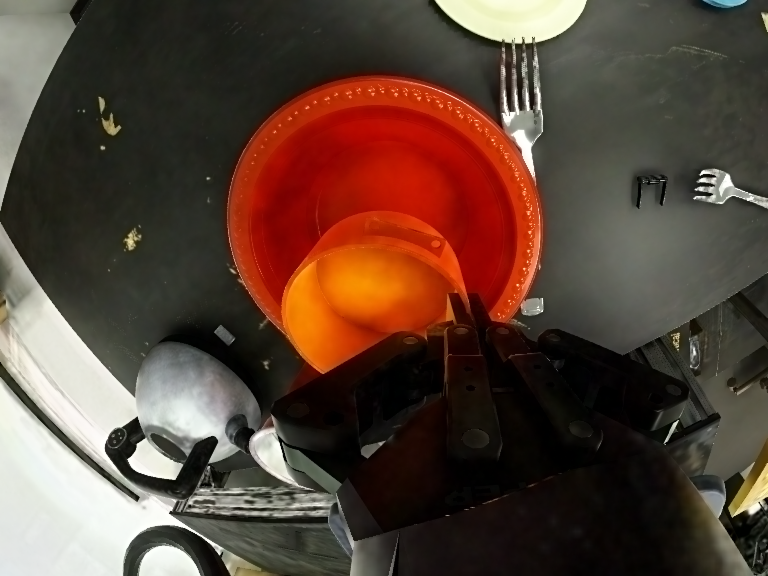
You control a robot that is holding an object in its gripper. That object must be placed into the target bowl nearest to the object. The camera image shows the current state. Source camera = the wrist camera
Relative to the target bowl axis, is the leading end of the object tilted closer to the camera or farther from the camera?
Closer
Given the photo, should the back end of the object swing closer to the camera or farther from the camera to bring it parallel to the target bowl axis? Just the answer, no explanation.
Closer
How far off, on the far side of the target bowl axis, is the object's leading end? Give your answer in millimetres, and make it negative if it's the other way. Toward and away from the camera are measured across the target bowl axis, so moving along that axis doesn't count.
15.0
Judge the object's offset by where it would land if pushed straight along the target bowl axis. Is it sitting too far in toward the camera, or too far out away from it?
Too far out away from it
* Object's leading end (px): [385, 277]
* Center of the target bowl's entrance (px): [373, 242]
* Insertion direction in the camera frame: [0.12, -0.51, 0.85]
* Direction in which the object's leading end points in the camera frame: [0.11, -0.57, 0.81]
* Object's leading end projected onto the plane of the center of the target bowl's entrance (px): [386, 272]
